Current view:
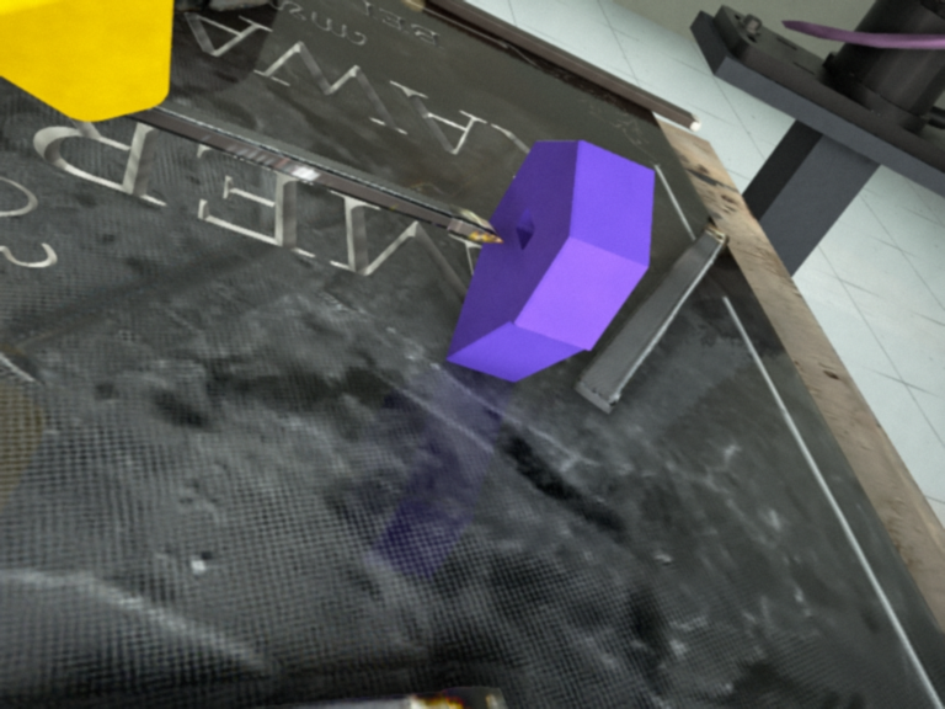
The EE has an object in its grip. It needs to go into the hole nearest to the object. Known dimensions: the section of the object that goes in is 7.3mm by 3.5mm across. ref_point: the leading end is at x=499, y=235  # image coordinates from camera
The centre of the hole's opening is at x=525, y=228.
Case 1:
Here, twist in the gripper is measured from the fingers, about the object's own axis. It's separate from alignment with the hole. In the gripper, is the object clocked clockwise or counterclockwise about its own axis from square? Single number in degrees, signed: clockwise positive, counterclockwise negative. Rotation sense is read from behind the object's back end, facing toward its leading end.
-1
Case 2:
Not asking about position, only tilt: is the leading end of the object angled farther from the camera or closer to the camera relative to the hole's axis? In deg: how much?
Farther, 1°
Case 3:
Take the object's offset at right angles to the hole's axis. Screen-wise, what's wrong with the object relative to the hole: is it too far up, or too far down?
It's too far down on the screen.
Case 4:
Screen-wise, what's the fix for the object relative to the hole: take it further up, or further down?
Take it further up on the screen.
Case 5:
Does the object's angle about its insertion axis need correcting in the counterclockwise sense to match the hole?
No.
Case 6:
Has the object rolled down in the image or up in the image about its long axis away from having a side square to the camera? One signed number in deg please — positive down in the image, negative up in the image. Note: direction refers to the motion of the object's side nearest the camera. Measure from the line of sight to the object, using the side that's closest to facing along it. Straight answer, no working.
+17
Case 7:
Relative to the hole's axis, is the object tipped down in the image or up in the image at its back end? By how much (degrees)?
Down, 1°
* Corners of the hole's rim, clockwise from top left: x=527, y=205, x=535, y=230, x=522, y=251, x=515, y=226
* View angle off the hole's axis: 68°
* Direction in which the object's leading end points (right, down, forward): [0.88, 0.27, 0.38]
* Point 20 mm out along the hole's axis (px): x=431, y=192
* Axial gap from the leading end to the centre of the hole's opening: 4.6 mm
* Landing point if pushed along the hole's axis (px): x=520, y=243
